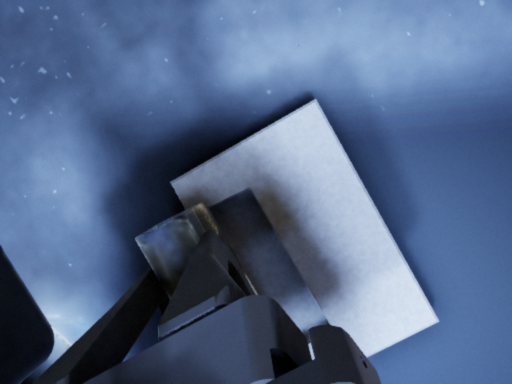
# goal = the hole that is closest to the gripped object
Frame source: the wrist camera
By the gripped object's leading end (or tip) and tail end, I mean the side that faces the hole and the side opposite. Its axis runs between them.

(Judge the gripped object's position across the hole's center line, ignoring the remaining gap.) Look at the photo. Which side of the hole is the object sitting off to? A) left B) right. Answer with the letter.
A
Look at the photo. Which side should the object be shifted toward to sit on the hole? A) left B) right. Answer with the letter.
B
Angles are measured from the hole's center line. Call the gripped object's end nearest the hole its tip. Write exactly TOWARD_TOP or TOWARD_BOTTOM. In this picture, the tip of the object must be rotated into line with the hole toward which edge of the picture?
TOWARD_BOTTOM
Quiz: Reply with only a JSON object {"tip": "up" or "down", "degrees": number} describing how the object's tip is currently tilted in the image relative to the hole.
{"tip": "up", "degrees": 2.7}
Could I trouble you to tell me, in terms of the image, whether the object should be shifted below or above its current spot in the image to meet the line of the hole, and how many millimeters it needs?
Above, 4.3 mm
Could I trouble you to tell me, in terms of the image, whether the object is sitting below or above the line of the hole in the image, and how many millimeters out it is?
Below, 4.3 mm
